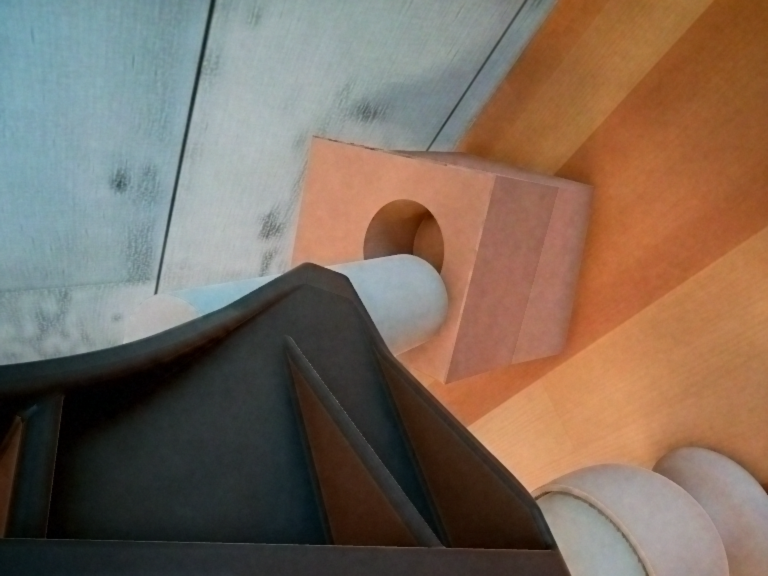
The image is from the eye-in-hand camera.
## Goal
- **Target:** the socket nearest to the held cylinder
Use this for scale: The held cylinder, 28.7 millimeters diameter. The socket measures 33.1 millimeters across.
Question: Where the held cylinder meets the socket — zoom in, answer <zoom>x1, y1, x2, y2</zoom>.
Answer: <zoom>230, 120, 560, 450</zoom>
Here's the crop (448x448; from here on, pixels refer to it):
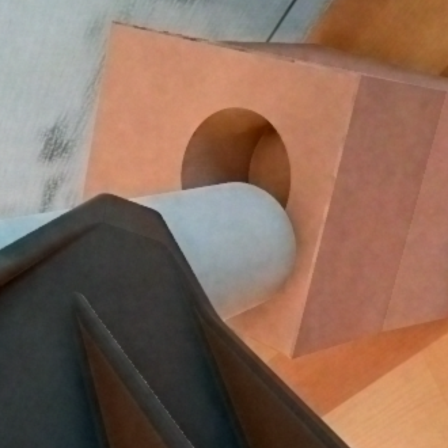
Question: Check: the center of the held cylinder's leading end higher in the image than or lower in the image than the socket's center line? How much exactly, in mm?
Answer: lower, 15.4 mm
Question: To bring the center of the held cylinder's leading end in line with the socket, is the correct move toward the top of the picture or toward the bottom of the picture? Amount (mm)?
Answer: up, 15.4 mm
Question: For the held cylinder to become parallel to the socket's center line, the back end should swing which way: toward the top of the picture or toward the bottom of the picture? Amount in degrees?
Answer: up, 5°
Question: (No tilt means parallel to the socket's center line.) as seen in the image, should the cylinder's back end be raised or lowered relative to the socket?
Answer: it should be raised.
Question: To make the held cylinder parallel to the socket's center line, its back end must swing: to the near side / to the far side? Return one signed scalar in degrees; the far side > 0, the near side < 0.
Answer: +10
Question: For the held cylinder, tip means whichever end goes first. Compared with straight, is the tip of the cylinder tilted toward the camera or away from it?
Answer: The tip is tilted 10° away from the camera.
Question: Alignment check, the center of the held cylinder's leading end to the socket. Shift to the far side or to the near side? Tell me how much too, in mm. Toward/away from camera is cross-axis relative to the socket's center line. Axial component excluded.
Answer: far side, 3.2 mm
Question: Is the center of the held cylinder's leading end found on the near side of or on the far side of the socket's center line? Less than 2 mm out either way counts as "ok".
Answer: near side
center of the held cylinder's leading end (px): (239, 244)
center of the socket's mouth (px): (232, 178)
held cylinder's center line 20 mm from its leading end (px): (193, 258)
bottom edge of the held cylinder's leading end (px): (245, 305)
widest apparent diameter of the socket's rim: 141 px
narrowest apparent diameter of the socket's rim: 109 px
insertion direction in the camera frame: [0.65, -0.05, 0.76]
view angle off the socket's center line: 39°
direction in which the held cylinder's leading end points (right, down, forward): [0.51, -0.13, 0.85]
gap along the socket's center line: 2.8 mm
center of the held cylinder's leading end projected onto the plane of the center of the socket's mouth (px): (246, 243)
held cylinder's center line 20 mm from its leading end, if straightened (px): (180, 250)
